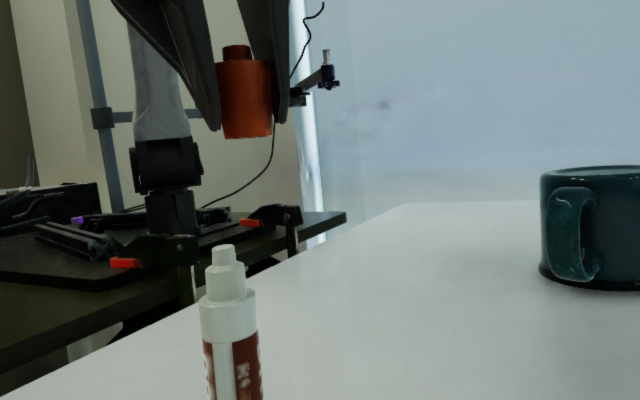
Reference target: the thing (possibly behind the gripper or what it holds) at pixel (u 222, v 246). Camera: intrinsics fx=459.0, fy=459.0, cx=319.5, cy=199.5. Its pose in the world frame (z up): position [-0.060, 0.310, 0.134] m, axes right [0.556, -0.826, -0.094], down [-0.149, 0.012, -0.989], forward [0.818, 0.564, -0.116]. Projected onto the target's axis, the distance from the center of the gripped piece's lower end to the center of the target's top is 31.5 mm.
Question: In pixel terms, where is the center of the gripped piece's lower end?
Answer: [249, 137]

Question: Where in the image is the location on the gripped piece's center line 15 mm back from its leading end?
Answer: [244, 88]

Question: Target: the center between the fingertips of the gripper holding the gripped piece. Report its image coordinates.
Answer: [253, 113]

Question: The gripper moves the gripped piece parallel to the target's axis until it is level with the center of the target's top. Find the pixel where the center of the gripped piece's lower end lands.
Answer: [260, 237]

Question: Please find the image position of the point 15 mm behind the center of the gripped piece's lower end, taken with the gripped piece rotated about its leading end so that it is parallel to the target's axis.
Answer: [243, 88]

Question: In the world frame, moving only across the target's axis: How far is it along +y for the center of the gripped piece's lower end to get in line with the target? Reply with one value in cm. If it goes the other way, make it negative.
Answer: +0.30

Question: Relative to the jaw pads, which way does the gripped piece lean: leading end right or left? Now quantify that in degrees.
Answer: 3° left

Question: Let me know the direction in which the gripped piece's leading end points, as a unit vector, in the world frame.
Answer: [-0.01, 0.02, -1.00]

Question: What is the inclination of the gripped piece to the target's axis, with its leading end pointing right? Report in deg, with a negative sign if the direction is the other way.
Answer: -1

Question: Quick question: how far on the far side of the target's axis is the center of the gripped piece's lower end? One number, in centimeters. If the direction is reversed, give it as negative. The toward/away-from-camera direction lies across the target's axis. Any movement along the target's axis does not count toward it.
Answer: +0.74

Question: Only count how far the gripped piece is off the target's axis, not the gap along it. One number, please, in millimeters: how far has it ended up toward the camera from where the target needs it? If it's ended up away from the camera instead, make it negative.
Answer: -7.4 mm

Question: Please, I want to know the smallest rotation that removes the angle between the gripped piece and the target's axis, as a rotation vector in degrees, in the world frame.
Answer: [-1, 0, 0]

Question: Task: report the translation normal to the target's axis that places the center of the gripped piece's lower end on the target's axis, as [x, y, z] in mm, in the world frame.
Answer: [-13.4, 3.0, 0.0]
